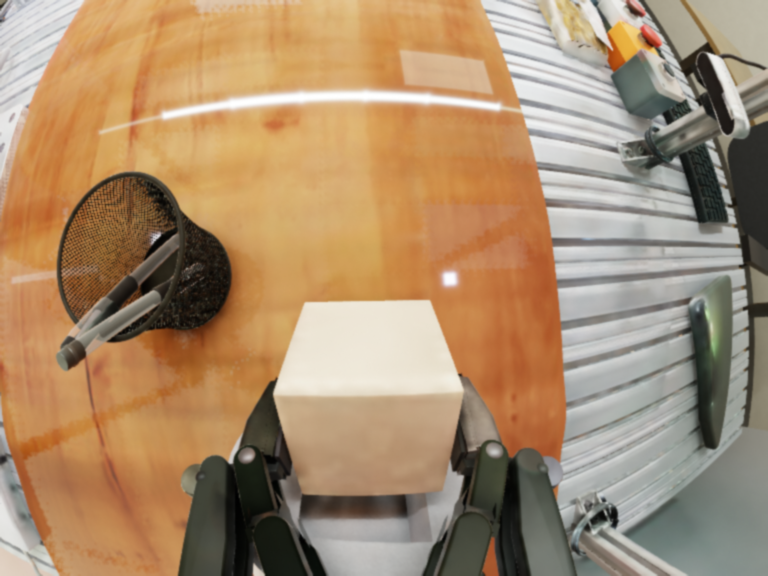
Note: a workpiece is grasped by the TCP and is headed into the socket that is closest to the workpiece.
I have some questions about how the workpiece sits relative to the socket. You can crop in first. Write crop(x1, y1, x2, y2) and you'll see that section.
crop(190, 276, 490, 576)
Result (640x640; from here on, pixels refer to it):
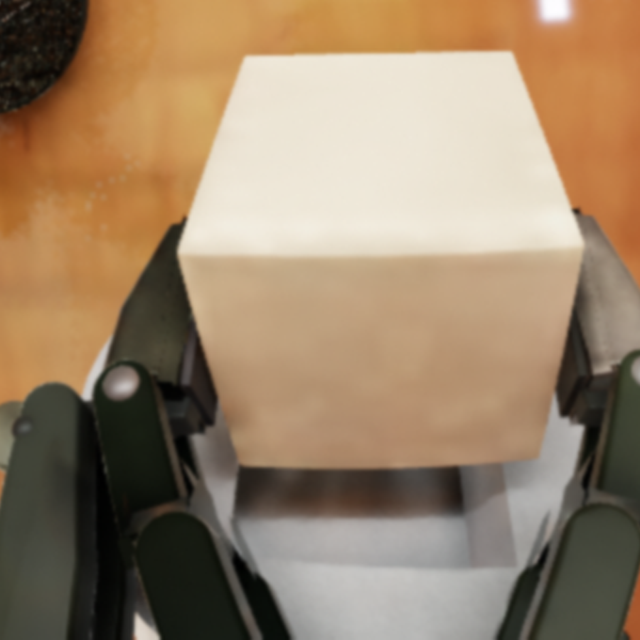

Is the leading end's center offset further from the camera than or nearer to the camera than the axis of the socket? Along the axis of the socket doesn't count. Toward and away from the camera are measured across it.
further
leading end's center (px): x=386, y=350
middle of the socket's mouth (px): x=373, y=438
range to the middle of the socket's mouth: 17.2 cm
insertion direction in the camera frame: [-0.22, 0.87, 0.43]
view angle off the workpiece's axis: 40°
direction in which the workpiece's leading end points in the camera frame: [0.00, 0.91, 0.41]
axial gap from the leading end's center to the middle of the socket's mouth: 18.5 mm
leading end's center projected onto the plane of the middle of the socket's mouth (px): x=371, y=393
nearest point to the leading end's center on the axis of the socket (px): x=389, y=397
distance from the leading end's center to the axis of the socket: 12.9 mm
